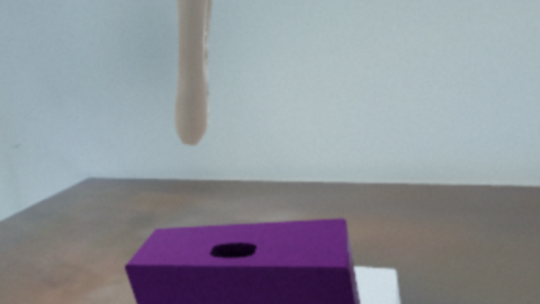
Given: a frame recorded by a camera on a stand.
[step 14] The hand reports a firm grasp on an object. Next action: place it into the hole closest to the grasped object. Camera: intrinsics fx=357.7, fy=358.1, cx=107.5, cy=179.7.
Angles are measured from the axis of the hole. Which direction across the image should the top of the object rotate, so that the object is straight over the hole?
Left
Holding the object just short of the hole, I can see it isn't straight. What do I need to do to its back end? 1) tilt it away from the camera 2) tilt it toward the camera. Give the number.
1
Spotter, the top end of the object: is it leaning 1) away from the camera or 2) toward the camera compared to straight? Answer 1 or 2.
2
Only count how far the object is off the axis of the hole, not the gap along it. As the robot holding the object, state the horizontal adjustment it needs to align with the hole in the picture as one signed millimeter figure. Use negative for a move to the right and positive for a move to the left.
-2.6 mm
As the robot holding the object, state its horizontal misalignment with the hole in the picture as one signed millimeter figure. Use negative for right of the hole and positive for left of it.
+2.6 mm
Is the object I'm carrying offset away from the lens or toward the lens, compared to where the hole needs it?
It's offset toward the lens.
